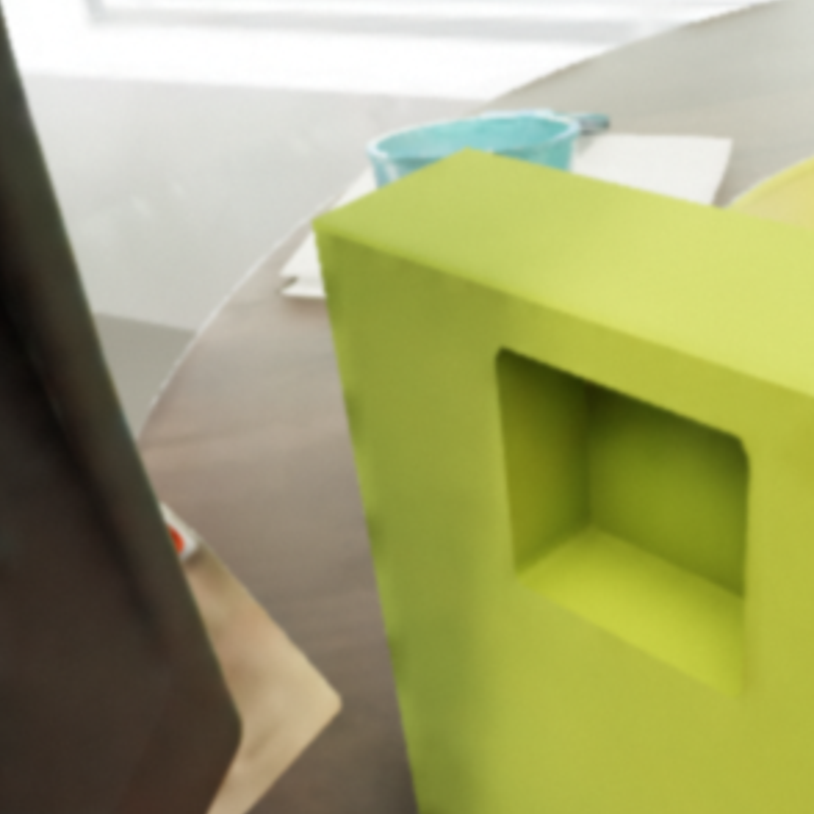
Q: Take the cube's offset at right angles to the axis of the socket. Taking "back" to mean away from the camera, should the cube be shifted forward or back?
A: forward

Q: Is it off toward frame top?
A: Yes

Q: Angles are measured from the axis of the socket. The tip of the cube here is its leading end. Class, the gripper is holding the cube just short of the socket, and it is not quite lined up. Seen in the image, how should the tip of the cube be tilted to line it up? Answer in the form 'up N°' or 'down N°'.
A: down 12°

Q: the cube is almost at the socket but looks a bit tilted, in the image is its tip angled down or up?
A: its tip is angled up.

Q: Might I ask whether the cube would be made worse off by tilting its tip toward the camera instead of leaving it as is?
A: Yes

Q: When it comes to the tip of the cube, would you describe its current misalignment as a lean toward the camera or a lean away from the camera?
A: Toward
